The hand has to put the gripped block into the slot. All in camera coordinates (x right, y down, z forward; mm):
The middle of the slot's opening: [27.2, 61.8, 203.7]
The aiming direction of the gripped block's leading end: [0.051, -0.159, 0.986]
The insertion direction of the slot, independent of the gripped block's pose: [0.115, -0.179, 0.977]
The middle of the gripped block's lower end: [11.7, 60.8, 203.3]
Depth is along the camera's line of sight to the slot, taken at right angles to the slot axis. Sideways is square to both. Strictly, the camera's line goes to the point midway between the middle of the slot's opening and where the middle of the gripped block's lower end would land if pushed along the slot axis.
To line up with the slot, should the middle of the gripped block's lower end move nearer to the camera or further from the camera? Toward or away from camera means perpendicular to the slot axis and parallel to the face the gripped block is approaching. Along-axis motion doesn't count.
further
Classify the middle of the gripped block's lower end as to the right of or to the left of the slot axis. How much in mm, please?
15.4 mm left
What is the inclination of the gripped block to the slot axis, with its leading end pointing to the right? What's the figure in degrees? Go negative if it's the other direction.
-4
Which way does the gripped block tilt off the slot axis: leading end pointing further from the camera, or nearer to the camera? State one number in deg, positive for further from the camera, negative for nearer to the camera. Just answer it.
+1
